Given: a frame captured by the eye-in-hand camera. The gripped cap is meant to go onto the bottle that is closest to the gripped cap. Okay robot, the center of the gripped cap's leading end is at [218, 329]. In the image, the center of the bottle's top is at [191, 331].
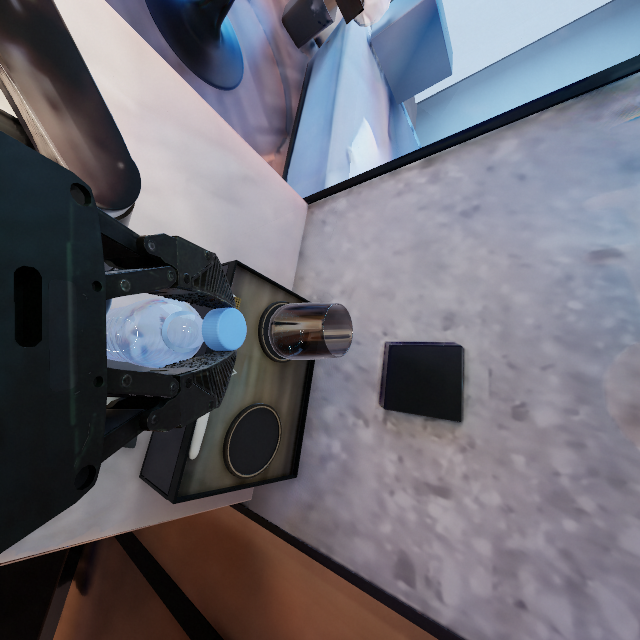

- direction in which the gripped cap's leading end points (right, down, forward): [-0.92, 0.05, 0.39]

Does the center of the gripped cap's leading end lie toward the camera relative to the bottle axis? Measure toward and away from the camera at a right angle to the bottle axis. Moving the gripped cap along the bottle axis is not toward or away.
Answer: no

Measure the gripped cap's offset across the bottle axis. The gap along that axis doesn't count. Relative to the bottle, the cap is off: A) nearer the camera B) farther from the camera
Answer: B
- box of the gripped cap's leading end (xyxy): [201, 308, 232, 350]
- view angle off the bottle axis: 27°
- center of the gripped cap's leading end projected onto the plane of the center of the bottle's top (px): [202, 330]

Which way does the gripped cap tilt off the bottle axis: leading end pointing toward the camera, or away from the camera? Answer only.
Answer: toward
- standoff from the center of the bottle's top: 0.0216 m
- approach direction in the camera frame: [-0.79, 0.05, 0.61]
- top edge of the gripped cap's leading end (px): [217, 308]
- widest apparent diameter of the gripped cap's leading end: 42 px
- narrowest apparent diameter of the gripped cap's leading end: 31 px
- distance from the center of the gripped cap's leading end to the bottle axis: 0.0088 m
